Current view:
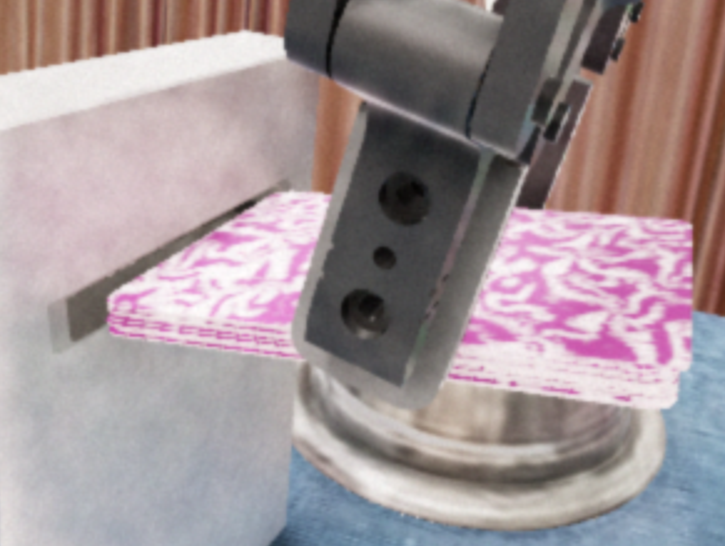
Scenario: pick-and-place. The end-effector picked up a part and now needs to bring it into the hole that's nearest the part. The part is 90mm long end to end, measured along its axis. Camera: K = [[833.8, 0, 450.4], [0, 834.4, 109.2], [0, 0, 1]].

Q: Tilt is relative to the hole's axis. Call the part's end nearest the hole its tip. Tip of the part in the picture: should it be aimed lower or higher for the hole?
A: higher

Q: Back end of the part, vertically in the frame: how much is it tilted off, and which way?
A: 9°, up

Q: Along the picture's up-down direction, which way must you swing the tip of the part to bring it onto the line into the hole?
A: Upward
